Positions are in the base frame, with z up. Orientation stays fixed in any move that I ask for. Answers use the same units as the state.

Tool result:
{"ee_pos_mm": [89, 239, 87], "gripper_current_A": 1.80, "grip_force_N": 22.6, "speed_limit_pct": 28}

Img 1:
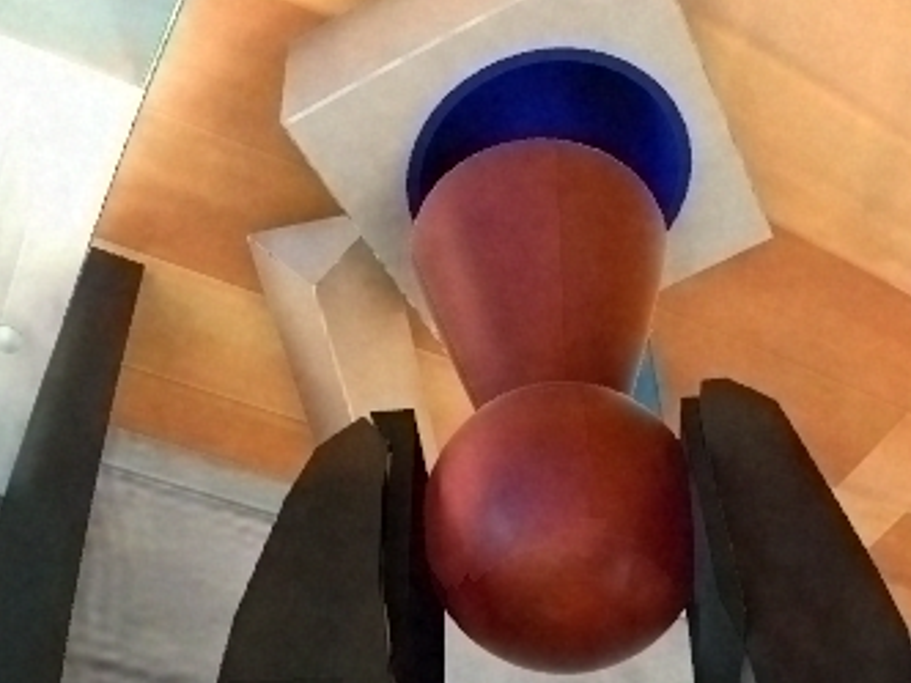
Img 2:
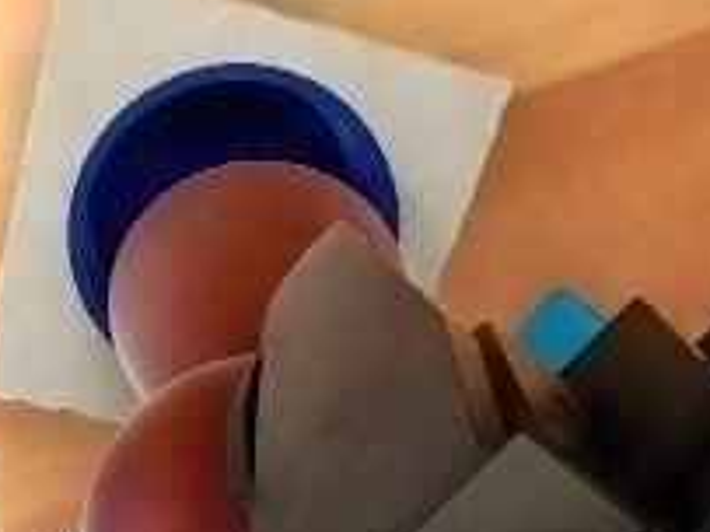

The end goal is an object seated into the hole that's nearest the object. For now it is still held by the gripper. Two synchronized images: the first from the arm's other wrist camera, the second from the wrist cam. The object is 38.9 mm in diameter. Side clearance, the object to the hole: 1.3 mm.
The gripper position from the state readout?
[89, 239, 87]
